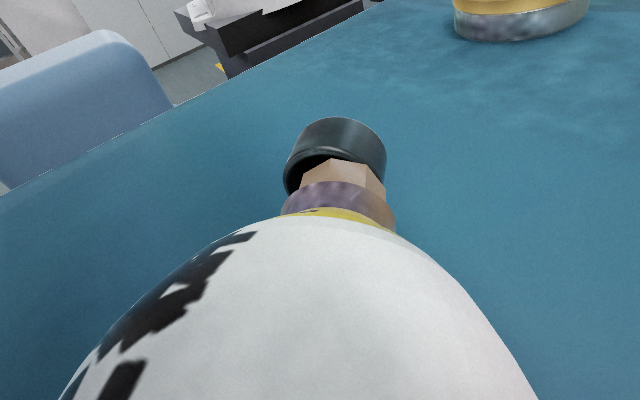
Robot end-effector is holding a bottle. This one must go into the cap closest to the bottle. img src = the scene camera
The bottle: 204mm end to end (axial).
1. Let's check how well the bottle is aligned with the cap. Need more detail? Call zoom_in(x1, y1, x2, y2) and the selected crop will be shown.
zoom_in(140, 10, 530, 400)
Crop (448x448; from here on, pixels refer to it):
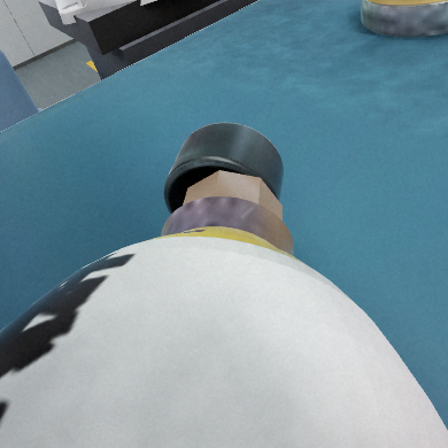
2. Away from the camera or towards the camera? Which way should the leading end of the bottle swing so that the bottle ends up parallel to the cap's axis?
Towards
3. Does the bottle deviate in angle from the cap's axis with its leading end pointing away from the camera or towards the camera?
Away
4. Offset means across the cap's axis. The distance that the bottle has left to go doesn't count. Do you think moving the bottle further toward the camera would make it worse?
Yes
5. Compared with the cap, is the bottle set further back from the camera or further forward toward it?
Further forward
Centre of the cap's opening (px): (218, 207)
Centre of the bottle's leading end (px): (231, 211)
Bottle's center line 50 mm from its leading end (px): (200, 424)
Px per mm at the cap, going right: 3.9
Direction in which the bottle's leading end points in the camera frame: [0.14, -0.65, 0.74]
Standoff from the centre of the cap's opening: 2.0 mm
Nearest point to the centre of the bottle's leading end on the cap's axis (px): (216, 213)
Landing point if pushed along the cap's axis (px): (233, 205)
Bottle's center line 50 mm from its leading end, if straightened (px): (174, 428)
